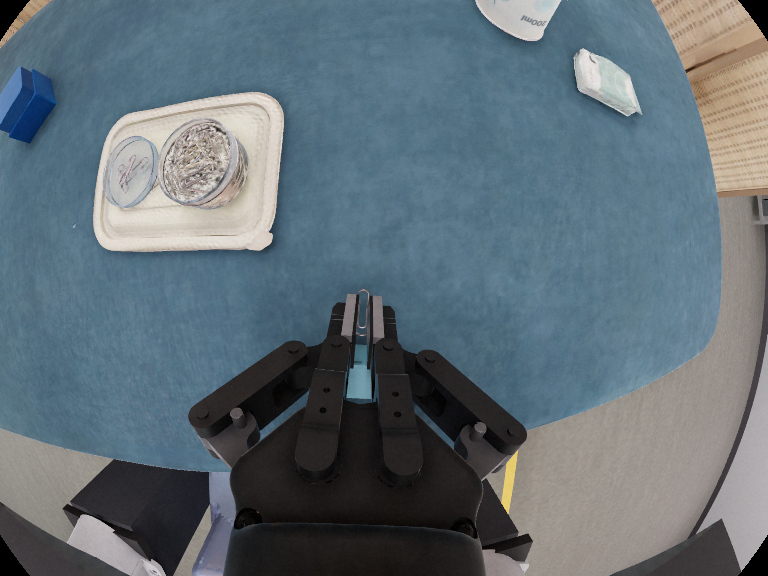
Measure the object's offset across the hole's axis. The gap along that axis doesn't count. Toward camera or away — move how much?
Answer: 4.5 mm away from the camera.
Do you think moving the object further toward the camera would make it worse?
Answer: Yes
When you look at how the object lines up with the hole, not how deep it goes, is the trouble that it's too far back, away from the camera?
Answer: No
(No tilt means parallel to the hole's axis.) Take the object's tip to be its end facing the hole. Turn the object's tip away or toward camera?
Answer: toward
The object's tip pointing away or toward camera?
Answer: away
